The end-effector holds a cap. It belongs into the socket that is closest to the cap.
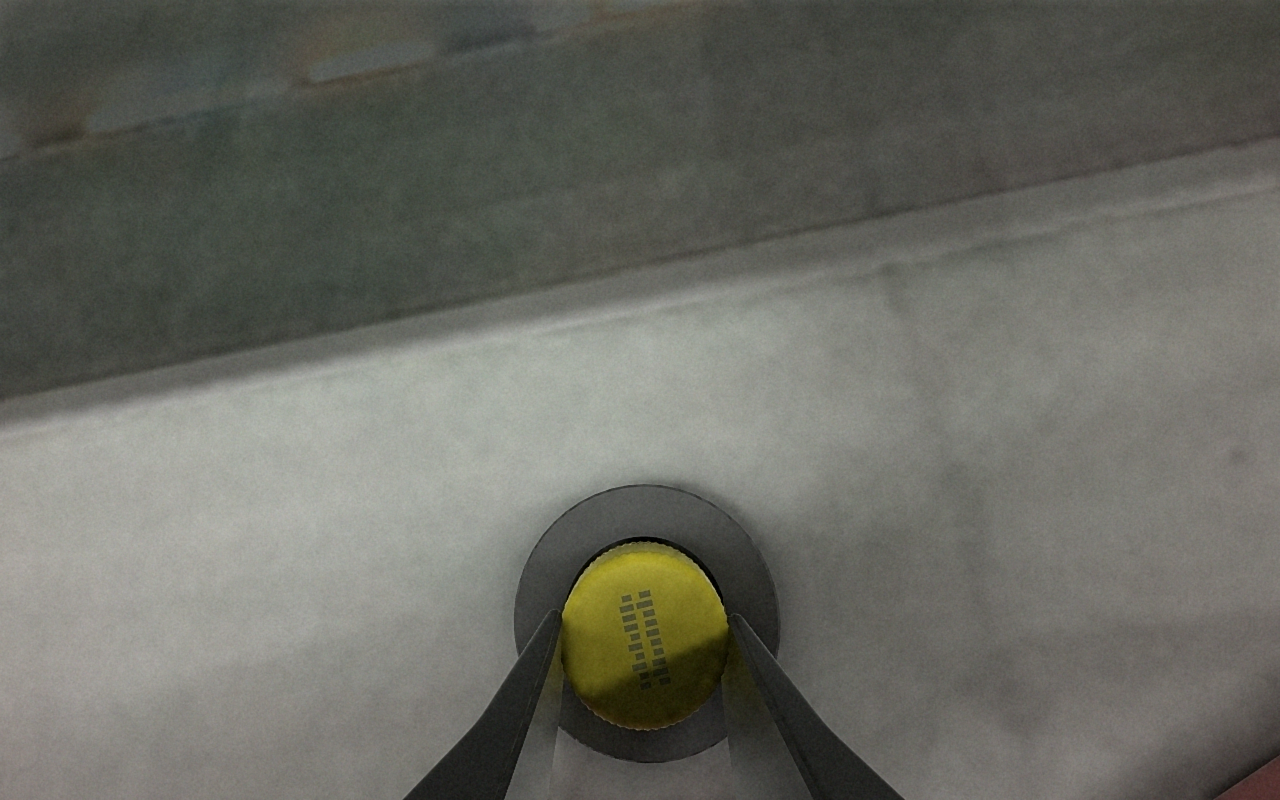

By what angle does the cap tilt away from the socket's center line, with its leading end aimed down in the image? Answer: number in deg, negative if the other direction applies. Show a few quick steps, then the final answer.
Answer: Leading end at (643, 618)
10 mm back along its center line: (643, 629)
If it were straight, that would be at (639, 628)
The difference has a component of 0.3 px down in the image
At about 5.38 px/mm, that's 0.3 / 5.38 = 0.1 mm
Its back end leans asin(0.1 / 10) = 1° that way, so its leading end points up in the image
Final answer: -1

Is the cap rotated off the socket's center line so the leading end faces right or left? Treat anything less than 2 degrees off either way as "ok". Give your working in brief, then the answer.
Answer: Leading end at (643, 618)
10 mm back along its center line: (643, 629)
If it were straight, that would be at (639, 628)
The difference has a component of 4.4 px right
At about 5.13 px/mm, that's 4.4 / 5.13 = 0.9 mm
Its back end leans asin(0.9 / 10) = 5° that way, so its leading end points left
Final answer: left
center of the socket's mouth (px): (644, 619)
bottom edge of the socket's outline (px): (644, 706)
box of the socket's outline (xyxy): [564, 537, 726, 705]
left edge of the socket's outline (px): (564, 618)
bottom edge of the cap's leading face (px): (643, 698)
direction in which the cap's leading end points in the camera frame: [0.00, 0.14, 0.99]

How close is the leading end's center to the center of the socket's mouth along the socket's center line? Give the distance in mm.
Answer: Hard to tell from nearly end-on: probably 0 to 10 mm. A look from the side would help.
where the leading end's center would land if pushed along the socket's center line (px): (644, 616)
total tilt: 5 degrees
